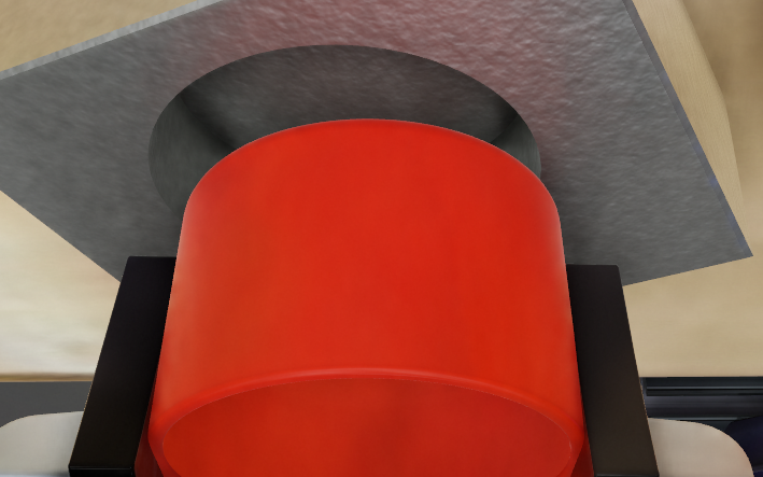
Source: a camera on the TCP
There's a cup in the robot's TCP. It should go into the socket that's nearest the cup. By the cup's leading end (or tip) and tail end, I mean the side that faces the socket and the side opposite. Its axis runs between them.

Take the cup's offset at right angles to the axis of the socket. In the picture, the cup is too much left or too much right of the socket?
Too much right
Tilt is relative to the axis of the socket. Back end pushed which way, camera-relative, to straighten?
Toward the camera.
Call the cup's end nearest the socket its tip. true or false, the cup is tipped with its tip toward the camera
true
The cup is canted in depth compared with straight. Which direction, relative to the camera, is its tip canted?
Toward the camera
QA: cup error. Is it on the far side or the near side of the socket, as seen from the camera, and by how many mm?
Far side, 4 mm
